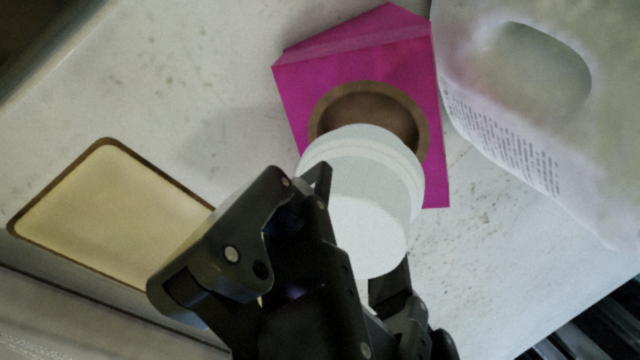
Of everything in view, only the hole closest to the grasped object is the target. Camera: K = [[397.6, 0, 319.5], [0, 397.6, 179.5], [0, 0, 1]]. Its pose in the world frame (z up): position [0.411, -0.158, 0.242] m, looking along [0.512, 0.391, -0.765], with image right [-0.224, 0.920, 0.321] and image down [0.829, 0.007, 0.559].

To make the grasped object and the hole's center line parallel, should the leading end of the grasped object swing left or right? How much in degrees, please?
right, 1°

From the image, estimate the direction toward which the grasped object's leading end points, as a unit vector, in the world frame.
[-0.16, 0.49, -0.86]

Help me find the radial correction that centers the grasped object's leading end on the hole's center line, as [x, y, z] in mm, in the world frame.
[-16.6, -3.7, 0.0]

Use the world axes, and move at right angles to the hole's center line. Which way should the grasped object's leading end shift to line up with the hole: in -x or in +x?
-x

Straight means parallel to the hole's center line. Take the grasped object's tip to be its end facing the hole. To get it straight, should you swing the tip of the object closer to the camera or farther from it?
farther

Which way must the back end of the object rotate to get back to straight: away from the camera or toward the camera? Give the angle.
Toward the camera, 2°

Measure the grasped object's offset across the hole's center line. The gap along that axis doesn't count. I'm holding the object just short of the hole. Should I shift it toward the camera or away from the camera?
I should shift it toward the camera.

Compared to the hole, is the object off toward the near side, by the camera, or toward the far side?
Toward the far side, 17 mm.

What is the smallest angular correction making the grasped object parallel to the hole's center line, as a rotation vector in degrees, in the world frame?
[2, -2, -1]

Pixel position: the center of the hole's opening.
(366, 138)

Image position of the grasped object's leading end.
(363, 165)

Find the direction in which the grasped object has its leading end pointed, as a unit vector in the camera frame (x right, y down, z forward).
[0.22, -0.60, 0.77]

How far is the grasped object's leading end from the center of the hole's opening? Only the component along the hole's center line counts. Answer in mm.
2 mm

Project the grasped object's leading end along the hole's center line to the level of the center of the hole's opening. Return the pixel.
(364, 162)
